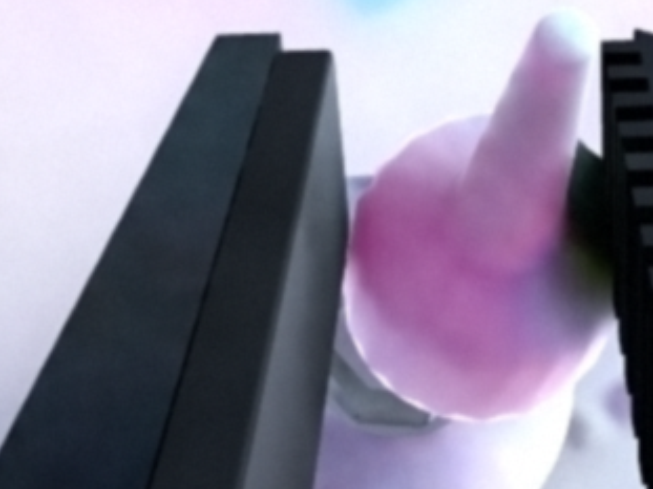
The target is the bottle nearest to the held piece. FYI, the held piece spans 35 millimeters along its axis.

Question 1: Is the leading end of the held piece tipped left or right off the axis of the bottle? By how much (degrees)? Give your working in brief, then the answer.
Leading end at (475, 296)
30 mm back along its center line: (540, 80)
If it were straight, that would be at (555, 137)
The difference has a component of 14.6 px left
At about 21.99 px/mm, that's 14.6 / 21.99 = 0.7 mm
Its rear end leans asin(0.7 / 30) = 1° that way, so its leading end points right
Answer: Right, 1°

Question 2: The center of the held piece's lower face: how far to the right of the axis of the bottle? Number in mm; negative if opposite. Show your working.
Leading end at (475, 296), bottle at (400, 326)
Gap along the axis ≈ 13.5 mm
Pushed straight on, it lands at (451, 343)
Its miss has a component of 51.7 px right
Scale that way ≈ 14.36 px/mm
Offset = 51.7 / 14.36 = 3.6 mm
Answer: 3.6

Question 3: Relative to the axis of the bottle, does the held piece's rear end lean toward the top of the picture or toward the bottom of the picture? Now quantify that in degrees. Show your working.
Leading end at (475, 296)
30 mm back along its center line: (540, 80)
If it were straight, that would be at (555, 137)
The difference has a component of 57.2 px toward the top of the picture
At about 21.11 px/mm, that's 57.2 / 21.11 = 2.7 mm
Its rear end leans asin(2.7 / 30) = 5° that way, so its leading end points toward the bottom of the picture
Answer: Up, 5°

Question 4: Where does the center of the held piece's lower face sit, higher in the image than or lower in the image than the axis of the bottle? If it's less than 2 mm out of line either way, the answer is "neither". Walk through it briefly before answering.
Leading end at (475, 296), bottle at (400, 326)
Gap along the axis ≈ 13.5 mm
Pushed straight on, it lands at (451, 343)
Its miss has a component of 14.6 px toward the bottom of the picture
Scale that way ≈ 14.0 px/mm
Offset = 14.6 / 14.0 = 1.0 mm
Answer: neither
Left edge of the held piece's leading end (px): (339, 292)
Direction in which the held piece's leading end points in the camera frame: [-0.15, 0.28, 0.95]
